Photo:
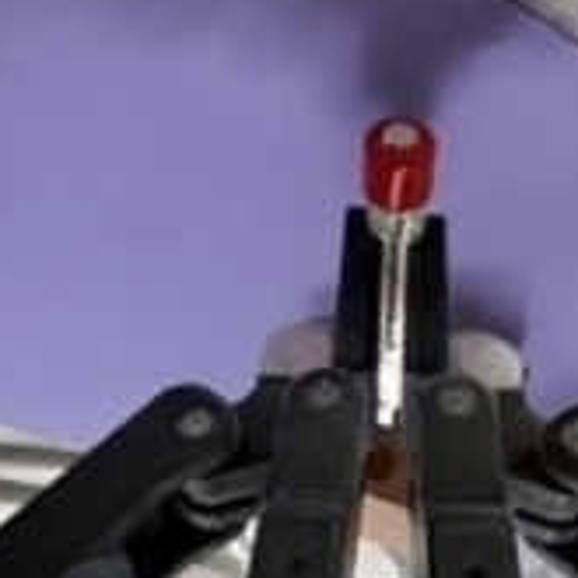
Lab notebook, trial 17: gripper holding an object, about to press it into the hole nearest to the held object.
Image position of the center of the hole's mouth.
[378, 462]

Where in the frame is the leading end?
[385, 422]

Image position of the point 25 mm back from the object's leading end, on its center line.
[389, 354]

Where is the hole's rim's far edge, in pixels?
[384, 444]

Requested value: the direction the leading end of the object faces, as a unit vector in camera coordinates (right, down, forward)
[-0.05, 0.55, 0.83]

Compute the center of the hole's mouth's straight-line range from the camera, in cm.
24.1 cm

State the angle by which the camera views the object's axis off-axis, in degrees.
34

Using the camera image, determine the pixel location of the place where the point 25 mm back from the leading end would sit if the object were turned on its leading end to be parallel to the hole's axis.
[401, 375]

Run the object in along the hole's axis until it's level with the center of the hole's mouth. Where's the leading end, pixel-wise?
[372, 461]

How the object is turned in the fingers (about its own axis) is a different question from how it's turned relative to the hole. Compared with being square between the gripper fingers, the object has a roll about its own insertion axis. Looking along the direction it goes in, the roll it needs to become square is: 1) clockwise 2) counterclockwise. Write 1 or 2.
2

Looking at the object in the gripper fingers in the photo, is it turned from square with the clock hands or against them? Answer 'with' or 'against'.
with

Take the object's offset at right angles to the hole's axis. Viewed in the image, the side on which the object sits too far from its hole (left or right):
Left

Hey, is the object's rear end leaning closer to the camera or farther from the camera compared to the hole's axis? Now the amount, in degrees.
9° farther

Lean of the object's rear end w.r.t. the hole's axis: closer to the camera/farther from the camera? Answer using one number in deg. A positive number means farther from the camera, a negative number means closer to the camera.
9

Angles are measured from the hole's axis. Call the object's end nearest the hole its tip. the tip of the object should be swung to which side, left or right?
left

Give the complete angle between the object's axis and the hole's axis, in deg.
13
